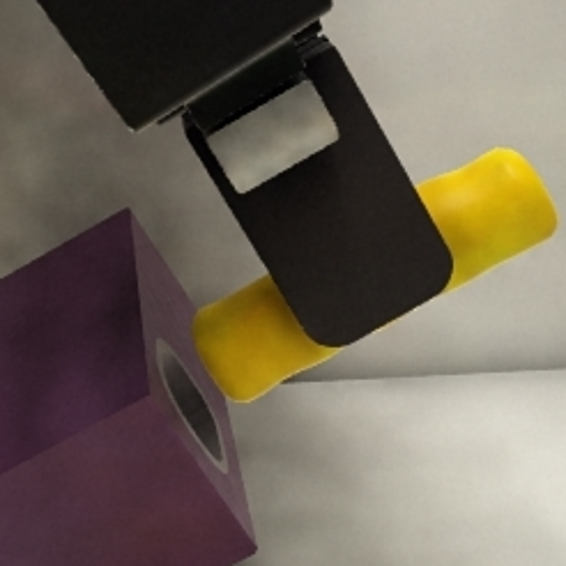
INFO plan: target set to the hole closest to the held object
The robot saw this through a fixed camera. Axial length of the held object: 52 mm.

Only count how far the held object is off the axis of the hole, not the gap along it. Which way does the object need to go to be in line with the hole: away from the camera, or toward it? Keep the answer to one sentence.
It needs to go away from the camera.
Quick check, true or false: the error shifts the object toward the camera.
True
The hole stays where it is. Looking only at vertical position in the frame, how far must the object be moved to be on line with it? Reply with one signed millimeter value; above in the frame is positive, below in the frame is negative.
-4 mm
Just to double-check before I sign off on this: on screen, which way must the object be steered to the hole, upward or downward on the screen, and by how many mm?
Downward, 4 mm
